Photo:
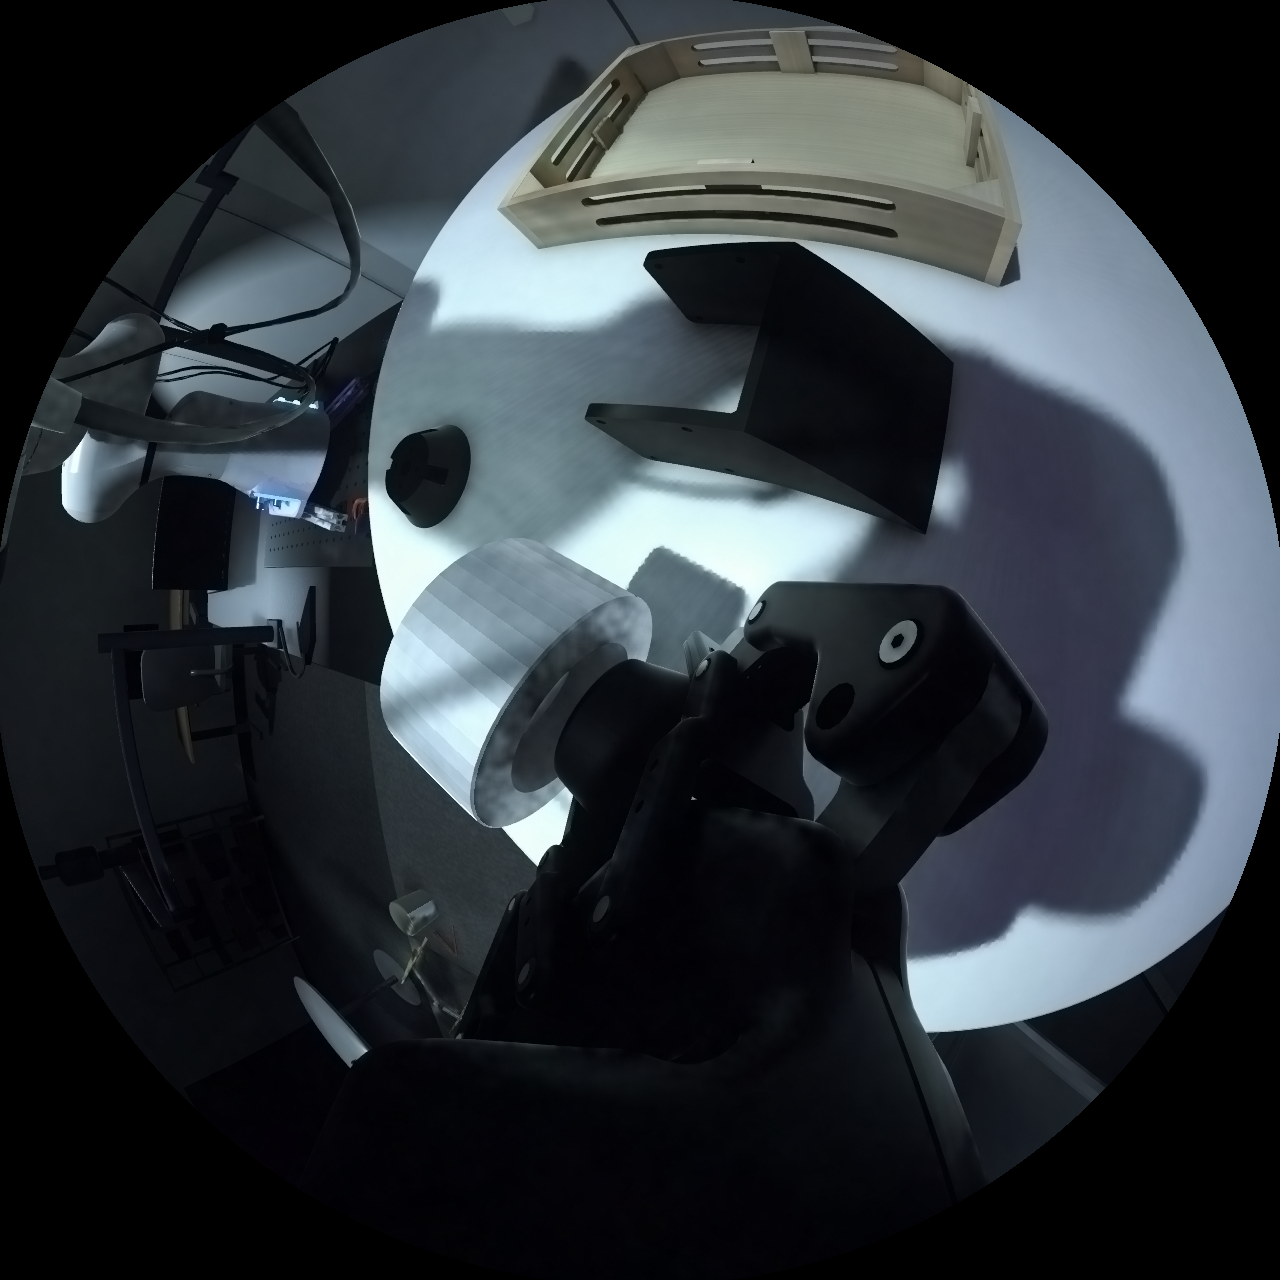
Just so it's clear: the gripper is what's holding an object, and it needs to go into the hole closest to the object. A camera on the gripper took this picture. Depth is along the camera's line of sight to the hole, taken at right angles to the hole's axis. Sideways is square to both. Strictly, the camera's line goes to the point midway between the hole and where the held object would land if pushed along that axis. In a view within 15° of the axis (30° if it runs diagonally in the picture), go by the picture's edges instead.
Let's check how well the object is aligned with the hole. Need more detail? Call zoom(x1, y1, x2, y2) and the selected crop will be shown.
zoom(400, 530, 690, 820)
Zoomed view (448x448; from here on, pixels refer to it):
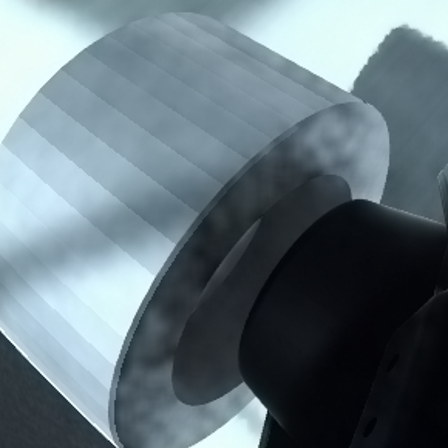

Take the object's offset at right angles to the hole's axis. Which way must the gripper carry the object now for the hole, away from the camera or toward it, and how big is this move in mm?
Toward the camera, 6 mm.

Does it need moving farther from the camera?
No.

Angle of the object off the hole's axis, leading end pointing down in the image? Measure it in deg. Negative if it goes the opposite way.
1

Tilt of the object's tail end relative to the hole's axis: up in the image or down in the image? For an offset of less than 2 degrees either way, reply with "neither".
neither

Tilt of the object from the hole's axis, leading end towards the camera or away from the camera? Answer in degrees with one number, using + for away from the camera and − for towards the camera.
3

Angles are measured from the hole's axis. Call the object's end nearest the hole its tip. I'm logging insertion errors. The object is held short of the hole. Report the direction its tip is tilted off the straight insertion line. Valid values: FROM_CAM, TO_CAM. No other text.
FROM_CAM

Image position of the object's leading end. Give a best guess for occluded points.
(308, 293)

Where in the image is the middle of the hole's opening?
(269, 295)

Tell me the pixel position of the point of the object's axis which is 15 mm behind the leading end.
(365, 330)

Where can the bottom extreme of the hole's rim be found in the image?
(191, 405)

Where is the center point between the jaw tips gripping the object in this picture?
(394, 294)

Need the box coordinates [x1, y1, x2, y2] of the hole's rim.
[172, 174, 351, 405]

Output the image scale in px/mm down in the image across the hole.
4.8

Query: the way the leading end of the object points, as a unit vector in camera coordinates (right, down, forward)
[-0.81, -0.46, 0.36]

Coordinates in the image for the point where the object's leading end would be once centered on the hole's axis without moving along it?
(287, 307)

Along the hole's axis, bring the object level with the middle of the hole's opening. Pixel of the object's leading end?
(291, 281)

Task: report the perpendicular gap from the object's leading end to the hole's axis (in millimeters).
8 mm
